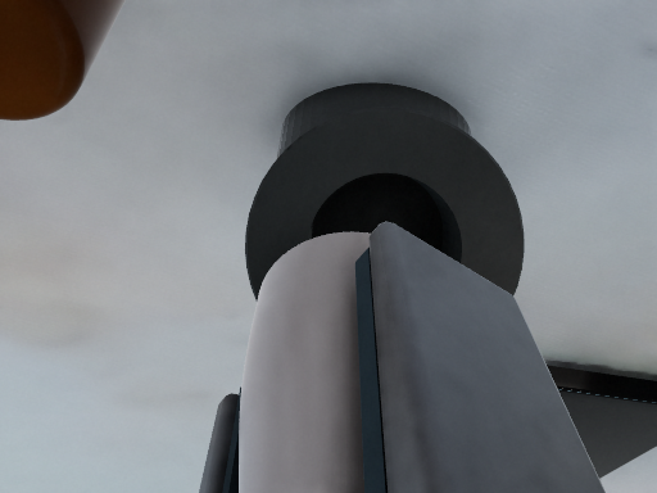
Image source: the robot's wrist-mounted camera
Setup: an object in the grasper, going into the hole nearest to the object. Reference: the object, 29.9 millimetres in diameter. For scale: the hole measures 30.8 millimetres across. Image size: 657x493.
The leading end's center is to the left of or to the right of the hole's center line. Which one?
left
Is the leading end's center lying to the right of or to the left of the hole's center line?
left
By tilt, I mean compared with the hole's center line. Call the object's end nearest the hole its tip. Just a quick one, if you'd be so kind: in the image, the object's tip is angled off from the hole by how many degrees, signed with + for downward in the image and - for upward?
-24°
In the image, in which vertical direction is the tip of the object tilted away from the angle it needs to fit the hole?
Up
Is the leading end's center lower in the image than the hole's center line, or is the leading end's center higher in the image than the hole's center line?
lower
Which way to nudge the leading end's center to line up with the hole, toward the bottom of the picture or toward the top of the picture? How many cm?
0.51 cm up
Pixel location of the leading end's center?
(350, 308)
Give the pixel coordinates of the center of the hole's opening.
(384, 251)
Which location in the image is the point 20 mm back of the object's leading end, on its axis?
(352, 406)
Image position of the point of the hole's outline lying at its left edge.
(306, 250)
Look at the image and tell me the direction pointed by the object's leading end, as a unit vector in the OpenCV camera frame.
[0.02, -0.56, 0.83]
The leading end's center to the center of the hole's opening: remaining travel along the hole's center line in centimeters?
Unclear when looking along the axis: probably 1.90 to 3.20 cm. A side view would help.
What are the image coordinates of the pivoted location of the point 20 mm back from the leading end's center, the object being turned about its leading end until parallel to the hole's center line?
(353, 350)
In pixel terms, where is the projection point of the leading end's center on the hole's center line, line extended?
(395, 277)
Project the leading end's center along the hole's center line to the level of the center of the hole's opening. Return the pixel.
(348, 275)
